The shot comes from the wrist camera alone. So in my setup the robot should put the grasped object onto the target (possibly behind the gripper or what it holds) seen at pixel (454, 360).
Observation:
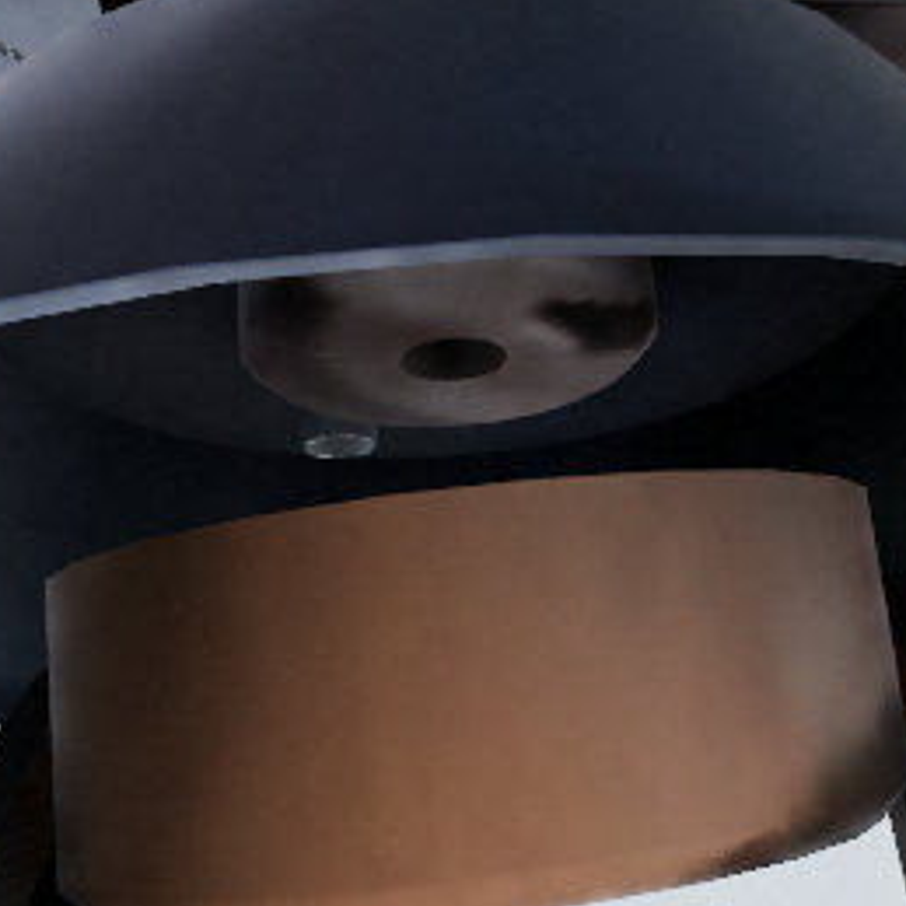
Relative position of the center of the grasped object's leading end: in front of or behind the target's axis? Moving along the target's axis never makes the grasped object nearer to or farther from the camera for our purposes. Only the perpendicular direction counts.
in front

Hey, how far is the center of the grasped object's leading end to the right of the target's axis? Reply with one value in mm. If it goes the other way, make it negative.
-0.1

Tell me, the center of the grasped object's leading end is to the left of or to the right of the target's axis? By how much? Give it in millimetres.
left, 0.1 mm

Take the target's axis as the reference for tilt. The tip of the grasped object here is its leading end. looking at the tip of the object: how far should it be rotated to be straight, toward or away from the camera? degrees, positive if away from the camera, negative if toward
+8°

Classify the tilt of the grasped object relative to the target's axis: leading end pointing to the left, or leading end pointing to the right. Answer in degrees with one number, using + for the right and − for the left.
-2

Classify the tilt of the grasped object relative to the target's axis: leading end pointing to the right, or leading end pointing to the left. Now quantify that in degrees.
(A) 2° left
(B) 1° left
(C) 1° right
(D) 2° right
A

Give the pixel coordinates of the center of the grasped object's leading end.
(469, 552)

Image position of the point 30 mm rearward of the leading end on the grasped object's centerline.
(497, 816)

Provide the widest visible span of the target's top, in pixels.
403 px

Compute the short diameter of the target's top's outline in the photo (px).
160 px

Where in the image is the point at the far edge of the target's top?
(459, 429)

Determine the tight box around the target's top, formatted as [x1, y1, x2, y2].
[250, 266, 652, 429]

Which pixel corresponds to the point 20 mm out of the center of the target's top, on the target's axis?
(466, 507)

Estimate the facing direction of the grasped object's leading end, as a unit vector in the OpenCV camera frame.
[-0.12, -0.97, 0.19]

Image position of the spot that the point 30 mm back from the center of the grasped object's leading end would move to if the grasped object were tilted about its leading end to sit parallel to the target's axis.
(490, 817)

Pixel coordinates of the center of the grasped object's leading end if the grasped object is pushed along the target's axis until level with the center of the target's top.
(452, 338)

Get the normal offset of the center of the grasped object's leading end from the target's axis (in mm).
6.8 mm
